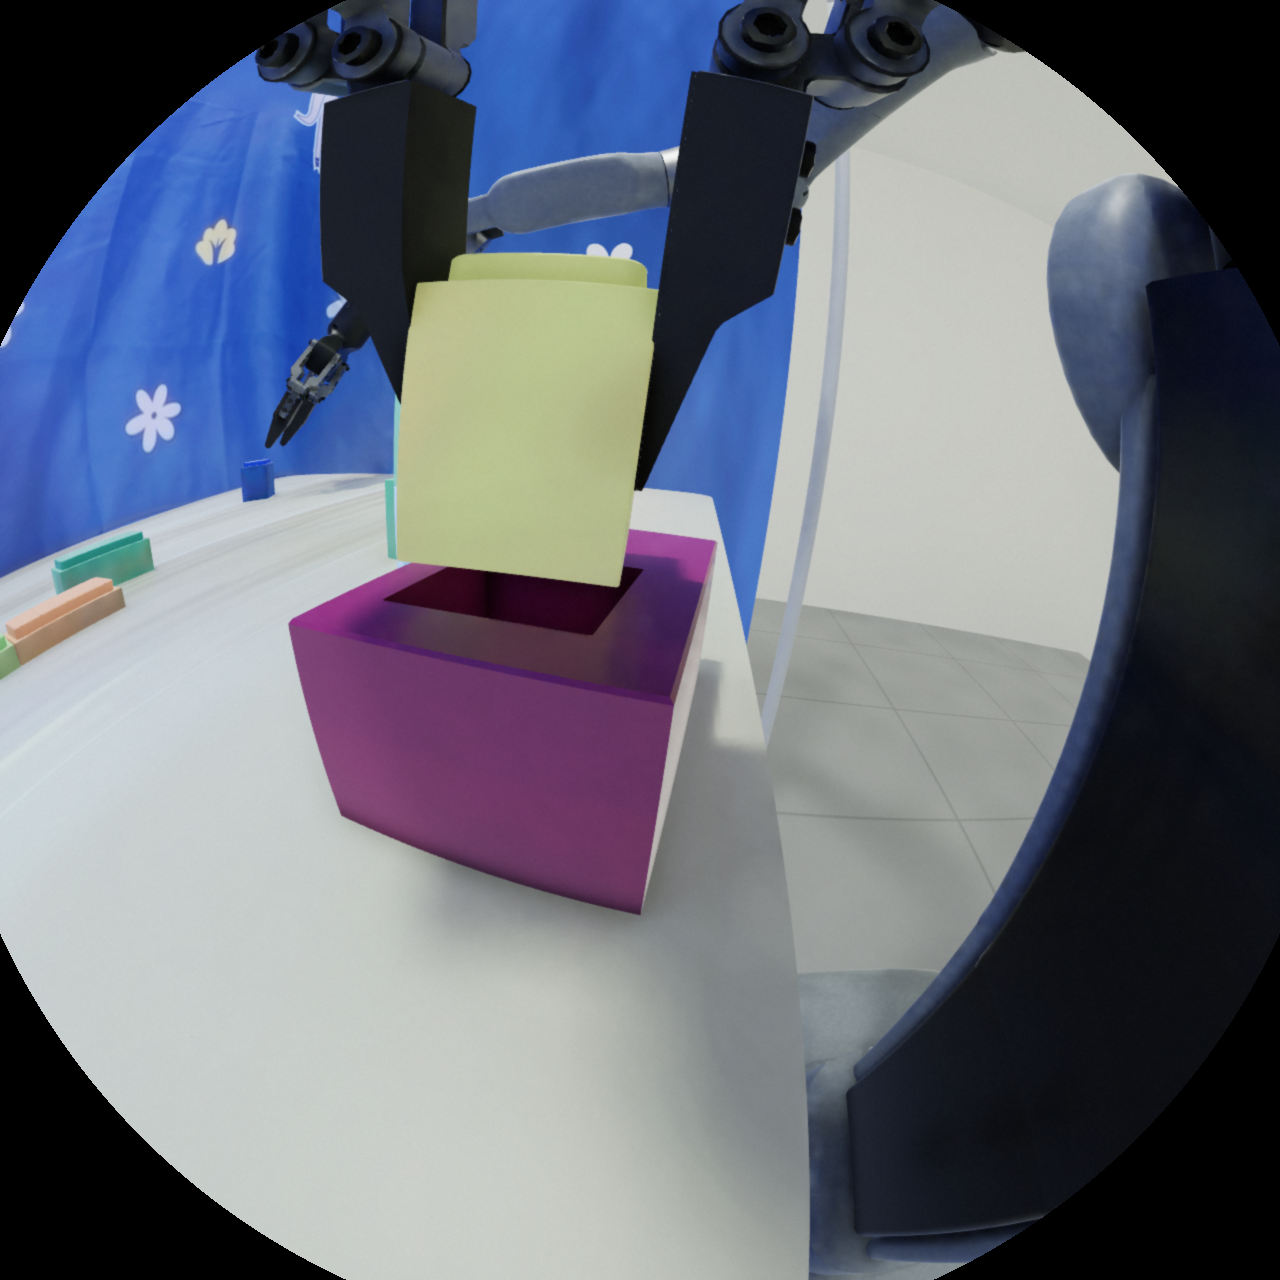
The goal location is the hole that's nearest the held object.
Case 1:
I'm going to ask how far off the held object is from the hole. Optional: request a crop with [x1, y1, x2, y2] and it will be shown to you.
[100, 120, 750, 770]
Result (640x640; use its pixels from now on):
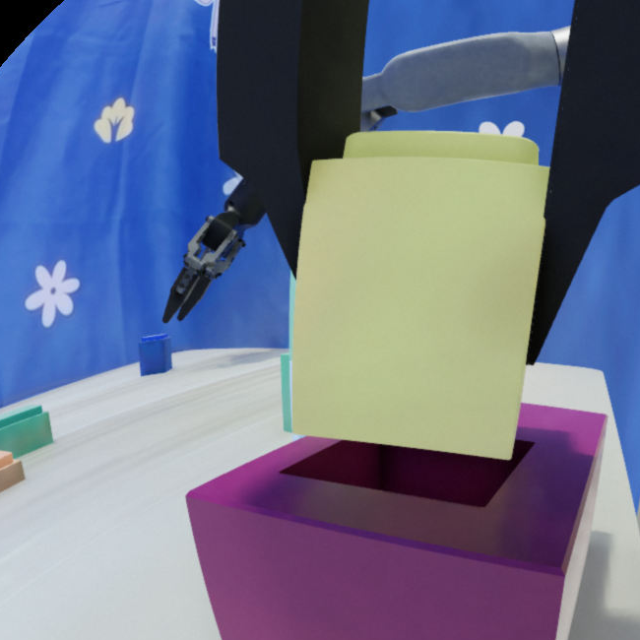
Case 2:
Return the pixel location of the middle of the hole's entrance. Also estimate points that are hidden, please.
(418, 454)
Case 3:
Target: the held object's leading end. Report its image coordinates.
(421, 418)
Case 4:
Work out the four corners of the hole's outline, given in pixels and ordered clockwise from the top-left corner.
(277, 472), (379, 422), (535, 442), (484, 508)
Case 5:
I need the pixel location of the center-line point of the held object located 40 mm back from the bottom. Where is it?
(449, 174)
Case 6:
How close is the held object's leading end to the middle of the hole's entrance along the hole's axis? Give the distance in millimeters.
5.5 mm
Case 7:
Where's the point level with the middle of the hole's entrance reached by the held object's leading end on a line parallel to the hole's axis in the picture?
(421, 449)
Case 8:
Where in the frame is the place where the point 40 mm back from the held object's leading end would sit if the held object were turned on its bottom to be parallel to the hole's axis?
(437, 175)
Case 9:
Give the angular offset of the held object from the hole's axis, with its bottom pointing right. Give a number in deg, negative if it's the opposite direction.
-3
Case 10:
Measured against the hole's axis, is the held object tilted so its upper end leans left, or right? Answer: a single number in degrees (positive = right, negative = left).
3
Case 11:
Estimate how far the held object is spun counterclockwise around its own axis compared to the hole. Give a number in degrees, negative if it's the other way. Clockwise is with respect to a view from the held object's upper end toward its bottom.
11
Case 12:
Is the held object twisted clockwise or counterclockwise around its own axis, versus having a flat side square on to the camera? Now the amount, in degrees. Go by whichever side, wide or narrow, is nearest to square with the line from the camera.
Clockwise, 12°
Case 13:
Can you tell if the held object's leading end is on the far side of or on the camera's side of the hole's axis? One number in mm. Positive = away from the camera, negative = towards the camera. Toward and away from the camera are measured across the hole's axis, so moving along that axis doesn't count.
2.5
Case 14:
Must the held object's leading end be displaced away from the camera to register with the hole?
No
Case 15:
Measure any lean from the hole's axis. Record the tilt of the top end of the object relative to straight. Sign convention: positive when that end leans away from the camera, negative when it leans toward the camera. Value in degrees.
-2°
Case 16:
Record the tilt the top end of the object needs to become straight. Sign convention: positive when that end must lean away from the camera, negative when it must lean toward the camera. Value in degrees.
2°
